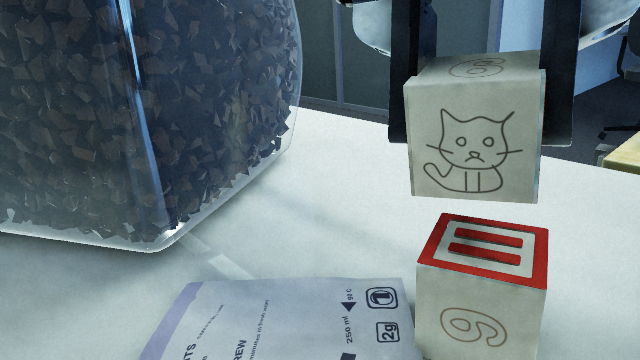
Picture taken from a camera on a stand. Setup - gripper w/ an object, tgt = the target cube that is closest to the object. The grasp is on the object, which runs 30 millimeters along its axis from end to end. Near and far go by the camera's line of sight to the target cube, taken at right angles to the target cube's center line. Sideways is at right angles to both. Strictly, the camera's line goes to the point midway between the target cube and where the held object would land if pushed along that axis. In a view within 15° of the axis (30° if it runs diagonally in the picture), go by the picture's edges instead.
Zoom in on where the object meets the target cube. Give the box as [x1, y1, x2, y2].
[260, 0, 620, 360]
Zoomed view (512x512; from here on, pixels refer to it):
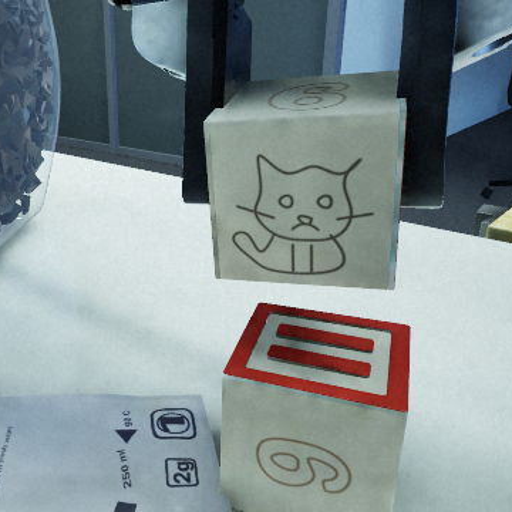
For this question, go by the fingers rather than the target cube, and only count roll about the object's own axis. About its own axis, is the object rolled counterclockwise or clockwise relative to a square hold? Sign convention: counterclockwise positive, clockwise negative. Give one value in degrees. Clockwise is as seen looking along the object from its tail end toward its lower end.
+1.0
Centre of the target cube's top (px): (321, 346)
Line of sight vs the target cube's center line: 60.2°
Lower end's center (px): (308, 248)
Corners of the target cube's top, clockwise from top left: (258, 300), (412, 323), (409, 411), (220, 372)
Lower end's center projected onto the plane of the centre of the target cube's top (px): (303, 312)
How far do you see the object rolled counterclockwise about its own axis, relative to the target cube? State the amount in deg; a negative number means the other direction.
+2.2
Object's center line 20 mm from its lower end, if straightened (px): (317, 146)
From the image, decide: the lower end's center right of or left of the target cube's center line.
Left
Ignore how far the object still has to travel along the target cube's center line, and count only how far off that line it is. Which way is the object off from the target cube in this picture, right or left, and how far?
Left, 3.7 mm
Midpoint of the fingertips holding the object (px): (305, 206)
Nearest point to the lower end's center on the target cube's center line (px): (327, 276)
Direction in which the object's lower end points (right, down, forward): [0.16, 0.89, 0.43]
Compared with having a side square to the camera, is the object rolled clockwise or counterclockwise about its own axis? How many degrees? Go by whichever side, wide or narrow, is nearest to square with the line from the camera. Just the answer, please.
6.2° clockwise
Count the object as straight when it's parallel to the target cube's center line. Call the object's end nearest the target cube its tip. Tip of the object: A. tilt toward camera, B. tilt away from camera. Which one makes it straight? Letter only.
A
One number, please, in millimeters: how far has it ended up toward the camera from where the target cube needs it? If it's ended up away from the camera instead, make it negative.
-13.1 mm
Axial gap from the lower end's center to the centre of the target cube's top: 14.0 mm
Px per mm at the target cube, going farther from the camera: 2.7
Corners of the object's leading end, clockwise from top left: (246, 216), (394, 218), (394, 292), (215, 280)
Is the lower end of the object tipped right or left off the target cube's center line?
Right
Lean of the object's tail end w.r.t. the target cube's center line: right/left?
Left
